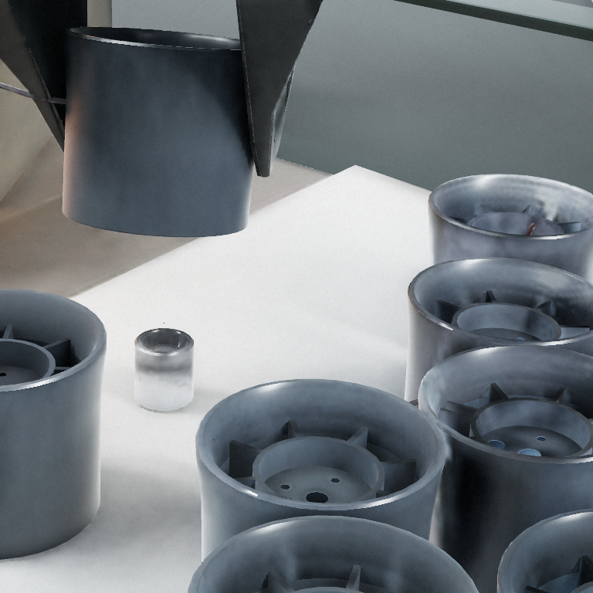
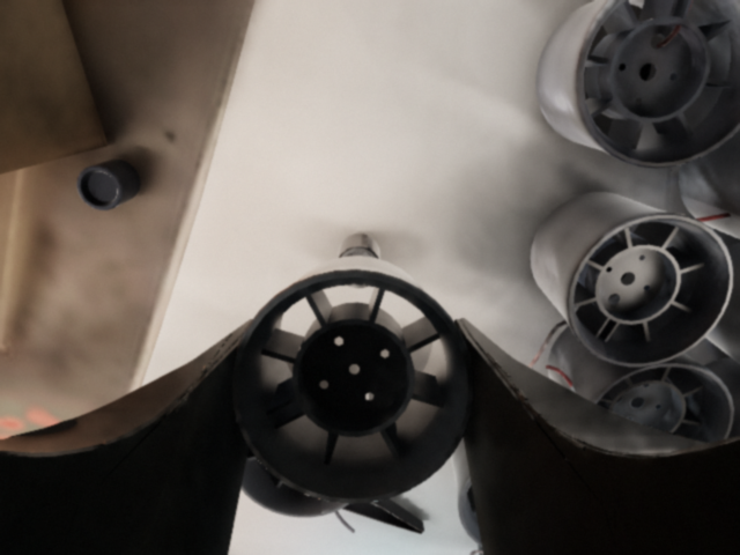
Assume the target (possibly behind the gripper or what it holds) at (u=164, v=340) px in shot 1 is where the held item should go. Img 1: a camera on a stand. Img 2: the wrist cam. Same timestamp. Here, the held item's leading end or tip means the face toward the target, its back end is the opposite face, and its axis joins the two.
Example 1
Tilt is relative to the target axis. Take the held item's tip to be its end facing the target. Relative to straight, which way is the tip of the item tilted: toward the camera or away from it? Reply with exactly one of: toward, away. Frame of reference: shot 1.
toward
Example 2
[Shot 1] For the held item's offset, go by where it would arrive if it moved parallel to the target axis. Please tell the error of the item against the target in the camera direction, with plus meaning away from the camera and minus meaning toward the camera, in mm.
-7.5 mm
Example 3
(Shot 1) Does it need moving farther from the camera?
Yes.
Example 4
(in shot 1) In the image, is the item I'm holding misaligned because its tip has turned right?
No
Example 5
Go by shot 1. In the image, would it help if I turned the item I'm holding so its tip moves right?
Yes
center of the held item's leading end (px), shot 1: x=155, y=217
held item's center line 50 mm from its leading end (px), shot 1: x=168, y=38
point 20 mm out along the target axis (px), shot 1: x=164, y=279
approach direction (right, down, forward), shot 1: [-0.04, 0.90, 0.43]
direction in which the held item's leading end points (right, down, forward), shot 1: [-0.09, 0.97, 0.24]
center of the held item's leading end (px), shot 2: x=356, y=335
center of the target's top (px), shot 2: x=358, y=268
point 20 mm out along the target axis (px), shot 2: x=358, y=286
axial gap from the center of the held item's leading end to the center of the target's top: 42.9 mm
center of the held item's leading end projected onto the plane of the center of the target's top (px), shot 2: x=358, y=286
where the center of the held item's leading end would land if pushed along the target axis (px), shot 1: x=155, y=352
